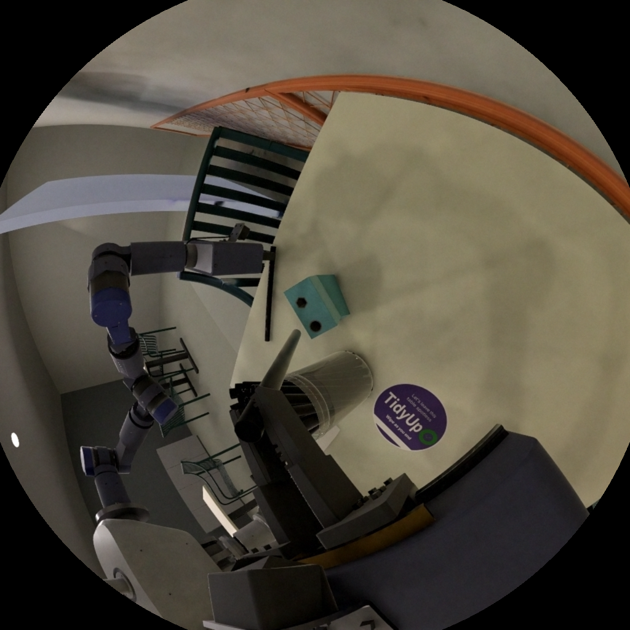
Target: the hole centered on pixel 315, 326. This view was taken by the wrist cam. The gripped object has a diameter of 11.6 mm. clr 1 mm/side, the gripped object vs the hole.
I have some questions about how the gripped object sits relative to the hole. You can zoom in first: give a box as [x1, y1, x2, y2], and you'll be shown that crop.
[240, 280, 340, 380]
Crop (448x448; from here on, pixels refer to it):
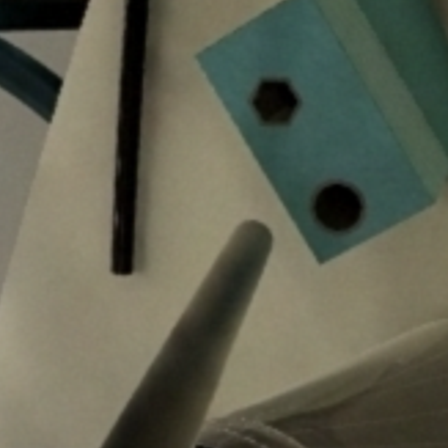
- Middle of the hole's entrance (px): (337, 207)
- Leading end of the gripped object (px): (251, 241)
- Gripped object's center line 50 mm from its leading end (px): (229, 285)
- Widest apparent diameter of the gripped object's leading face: 43 px
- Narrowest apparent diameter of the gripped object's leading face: 41 px
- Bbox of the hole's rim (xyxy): [314, 184, 361, 230]
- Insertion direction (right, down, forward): [0.19, -0.21, 0.96]
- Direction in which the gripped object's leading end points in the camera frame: [0.02, -0.12, 0.99]
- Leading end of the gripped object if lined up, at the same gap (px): (323, 226)
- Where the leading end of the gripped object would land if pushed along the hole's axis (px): (270, 221)
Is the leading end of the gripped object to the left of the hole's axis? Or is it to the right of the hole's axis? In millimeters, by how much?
Left, 19.7 mm
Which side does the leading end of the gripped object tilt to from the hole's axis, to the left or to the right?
Left
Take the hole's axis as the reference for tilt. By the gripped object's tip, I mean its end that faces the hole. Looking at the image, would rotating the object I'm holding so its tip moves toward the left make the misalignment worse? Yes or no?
Yes
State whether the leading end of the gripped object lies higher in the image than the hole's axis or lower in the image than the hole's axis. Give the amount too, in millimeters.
Lower, 5.2 mm
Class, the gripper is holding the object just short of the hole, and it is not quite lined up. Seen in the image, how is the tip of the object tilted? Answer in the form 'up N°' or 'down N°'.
down 5°
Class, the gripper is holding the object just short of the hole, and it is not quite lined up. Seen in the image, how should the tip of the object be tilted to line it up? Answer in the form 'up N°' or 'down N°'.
up 5°
